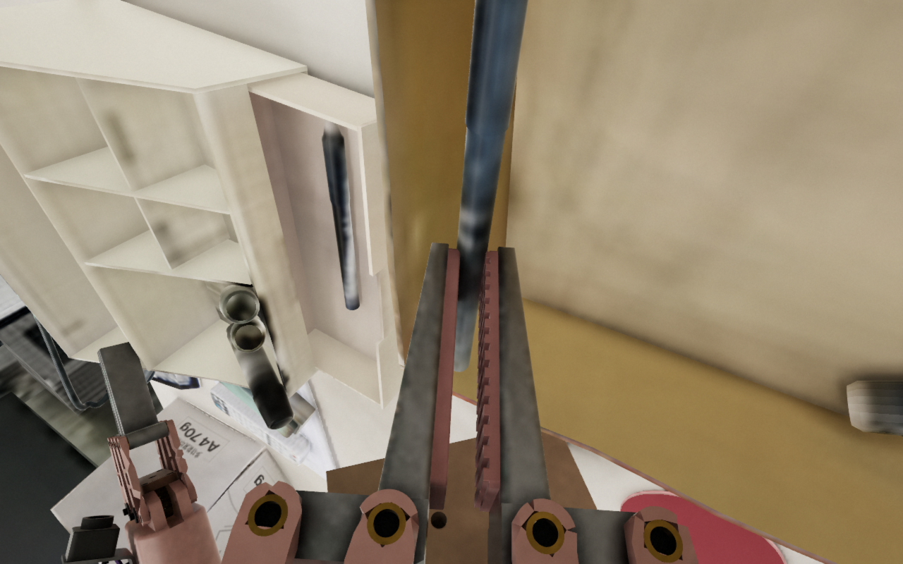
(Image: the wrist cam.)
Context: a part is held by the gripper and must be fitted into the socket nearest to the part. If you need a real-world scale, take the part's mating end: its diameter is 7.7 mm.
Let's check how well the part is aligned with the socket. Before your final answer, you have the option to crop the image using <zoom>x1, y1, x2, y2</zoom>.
<zoom>290, 274, 580, 564</zoom>
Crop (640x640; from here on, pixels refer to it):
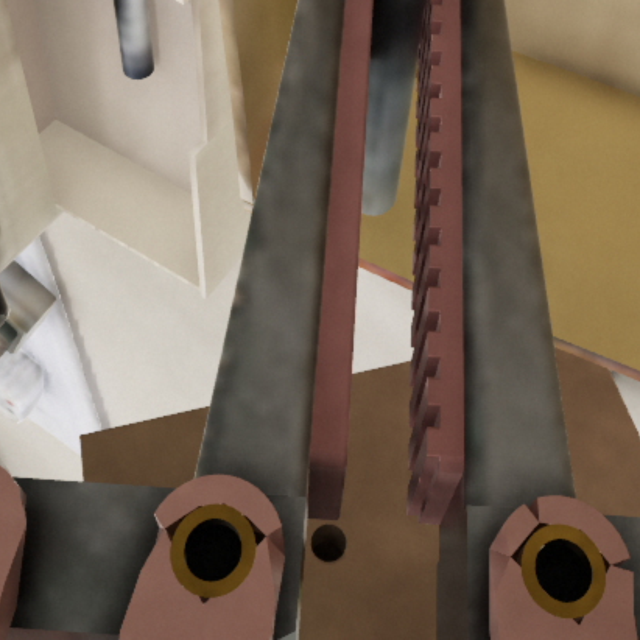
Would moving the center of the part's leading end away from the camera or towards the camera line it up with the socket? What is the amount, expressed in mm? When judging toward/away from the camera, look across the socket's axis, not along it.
towards, 9.0 mm
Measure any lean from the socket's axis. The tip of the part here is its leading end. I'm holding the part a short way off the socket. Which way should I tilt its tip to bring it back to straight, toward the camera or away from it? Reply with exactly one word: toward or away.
toward
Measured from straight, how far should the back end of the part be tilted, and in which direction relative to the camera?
6°, away from the camera
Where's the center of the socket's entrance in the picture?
(328, 542)
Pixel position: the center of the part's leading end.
(371, 197)
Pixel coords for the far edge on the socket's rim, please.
(331, 524)
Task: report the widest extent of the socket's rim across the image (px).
38 px
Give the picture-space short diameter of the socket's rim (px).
35 px
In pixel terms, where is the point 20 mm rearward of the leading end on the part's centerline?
(379, 127)
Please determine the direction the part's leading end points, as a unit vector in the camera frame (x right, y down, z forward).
[-0.05, 0.63, 0.77]
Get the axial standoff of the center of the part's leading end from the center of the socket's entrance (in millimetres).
125.4 mm
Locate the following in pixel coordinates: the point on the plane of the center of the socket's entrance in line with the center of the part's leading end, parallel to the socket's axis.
(331, 503)
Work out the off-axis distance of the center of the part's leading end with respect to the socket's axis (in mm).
9.0 mm
